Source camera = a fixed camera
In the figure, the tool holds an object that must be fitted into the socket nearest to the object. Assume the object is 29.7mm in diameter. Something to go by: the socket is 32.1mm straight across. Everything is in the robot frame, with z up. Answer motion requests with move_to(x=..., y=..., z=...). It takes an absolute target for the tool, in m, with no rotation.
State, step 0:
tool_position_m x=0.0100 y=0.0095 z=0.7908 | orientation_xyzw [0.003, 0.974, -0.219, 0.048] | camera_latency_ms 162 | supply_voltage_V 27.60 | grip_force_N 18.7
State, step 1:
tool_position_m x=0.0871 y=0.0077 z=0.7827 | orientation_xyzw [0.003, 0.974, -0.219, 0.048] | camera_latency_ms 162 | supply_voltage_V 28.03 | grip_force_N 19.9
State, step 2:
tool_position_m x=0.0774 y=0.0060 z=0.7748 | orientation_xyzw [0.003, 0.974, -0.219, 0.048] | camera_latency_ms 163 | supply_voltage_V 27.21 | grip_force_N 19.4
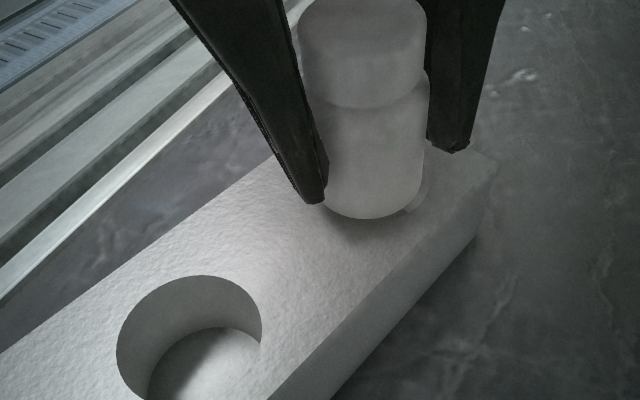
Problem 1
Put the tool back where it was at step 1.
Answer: move_to(x=0.0871, y=0.0077, z=0.7827)
